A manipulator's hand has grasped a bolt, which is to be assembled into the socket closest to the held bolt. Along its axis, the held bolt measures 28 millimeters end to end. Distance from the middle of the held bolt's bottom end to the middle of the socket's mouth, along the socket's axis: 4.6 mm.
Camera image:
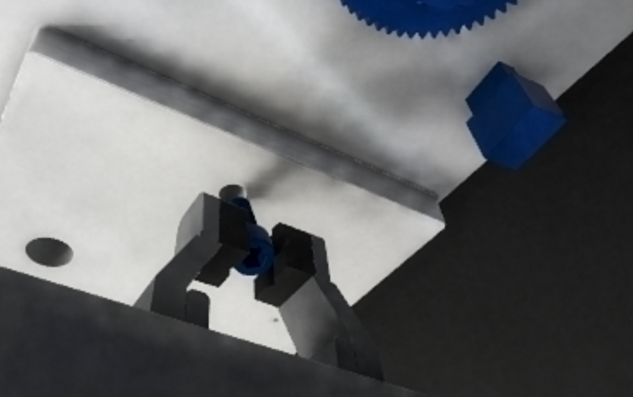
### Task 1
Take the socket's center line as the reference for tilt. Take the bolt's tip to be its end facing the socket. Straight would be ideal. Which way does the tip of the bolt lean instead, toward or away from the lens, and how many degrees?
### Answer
Away from the lens, 18°
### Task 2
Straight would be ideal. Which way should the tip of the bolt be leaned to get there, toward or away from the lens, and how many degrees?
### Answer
Toward the lens, 18°
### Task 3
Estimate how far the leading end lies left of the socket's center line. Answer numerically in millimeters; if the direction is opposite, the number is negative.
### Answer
-1.8
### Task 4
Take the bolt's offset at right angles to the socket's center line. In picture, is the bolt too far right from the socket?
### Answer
Yes
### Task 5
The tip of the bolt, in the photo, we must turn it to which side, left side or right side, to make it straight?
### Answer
right
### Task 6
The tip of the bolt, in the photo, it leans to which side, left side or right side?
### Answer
left
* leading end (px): (238, 207)
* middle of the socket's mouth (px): (232, 194)
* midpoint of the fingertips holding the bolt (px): (251, 224)
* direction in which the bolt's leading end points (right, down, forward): [-0.17, -0.36, 0.92]
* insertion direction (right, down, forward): [-0.02, -0.63, 0.78]
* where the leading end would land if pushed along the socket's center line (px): (238, 196)
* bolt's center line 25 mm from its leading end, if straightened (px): (238, 271)
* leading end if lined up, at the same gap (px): (232, 204)
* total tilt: 19 deg
